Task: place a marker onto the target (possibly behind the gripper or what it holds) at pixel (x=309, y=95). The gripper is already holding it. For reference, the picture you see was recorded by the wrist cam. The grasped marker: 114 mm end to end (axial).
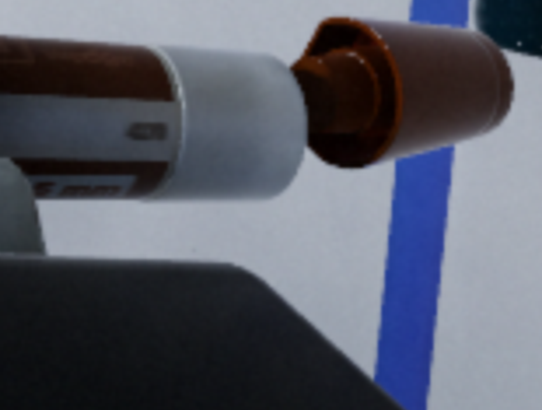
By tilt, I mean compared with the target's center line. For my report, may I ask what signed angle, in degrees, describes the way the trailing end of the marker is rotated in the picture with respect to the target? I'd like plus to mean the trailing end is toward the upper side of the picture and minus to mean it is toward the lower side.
+6°
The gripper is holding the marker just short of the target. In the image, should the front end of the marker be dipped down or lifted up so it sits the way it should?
up
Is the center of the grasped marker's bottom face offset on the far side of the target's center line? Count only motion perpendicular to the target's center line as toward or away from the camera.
yes
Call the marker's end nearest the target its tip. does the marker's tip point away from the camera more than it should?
no
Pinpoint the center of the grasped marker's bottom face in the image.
(258, 126)
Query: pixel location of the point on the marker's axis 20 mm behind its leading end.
(112, 120)
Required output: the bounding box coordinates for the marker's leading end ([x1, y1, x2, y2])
[214, 51, 308, 201]
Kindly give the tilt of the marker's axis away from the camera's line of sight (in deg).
52
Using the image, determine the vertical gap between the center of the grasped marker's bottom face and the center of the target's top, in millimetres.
5.7
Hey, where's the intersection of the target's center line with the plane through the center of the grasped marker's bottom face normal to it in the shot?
(273, 98)
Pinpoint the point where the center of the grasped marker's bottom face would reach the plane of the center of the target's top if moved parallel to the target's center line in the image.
(294, 122)
